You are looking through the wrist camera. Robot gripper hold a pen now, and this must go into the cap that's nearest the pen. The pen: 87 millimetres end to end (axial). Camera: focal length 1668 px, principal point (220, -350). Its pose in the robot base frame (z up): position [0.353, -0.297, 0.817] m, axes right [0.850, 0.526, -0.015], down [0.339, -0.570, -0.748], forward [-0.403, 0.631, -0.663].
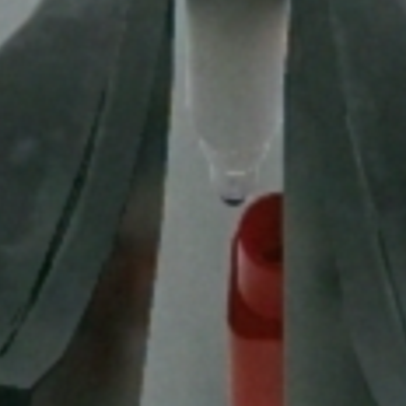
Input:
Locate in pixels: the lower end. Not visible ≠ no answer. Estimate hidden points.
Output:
(234, 197)
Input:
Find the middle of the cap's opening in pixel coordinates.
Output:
(281, 230)
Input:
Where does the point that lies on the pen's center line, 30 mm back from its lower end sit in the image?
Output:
(236, 20)
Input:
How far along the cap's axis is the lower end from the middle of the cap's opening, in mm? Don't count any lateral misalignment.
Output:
2.5 mm
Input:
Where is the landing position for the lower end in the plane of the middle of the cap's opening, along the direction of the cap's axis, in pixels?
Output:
(234, 210)
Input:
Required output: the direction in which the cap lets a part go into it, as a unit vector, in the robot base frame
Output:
[0.00, 0.00, -1.00]
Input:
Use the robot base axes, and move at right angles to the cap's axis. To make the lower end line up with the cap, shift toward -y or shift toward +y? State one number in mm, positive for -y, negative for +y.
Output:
-0.7
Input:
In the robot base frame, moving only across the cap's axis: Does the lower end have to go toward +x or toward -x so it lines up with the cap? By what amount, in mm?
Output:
+x, 5.2 mm
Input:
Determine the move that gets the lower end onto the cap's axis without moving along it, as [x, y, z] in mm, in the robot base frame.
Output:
[5.2, 0.7, 0.0]
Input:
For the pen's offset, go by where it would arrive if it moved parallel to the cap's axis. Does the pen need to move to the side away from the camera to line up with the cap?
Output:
No
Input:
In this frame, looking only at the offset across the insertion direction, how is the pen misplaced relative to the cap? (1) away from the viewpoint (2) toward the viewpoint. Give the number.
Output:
1
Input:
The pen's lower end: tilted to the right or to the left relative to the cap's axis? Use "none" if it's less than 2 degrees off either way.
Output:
none
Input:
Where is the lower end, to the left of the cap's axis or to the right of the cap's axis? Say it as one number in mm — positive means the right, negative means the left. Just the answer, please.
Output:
-4.8
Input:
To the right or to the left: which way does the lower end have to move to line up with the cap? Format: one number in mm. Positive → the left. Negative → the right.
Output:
-4.8
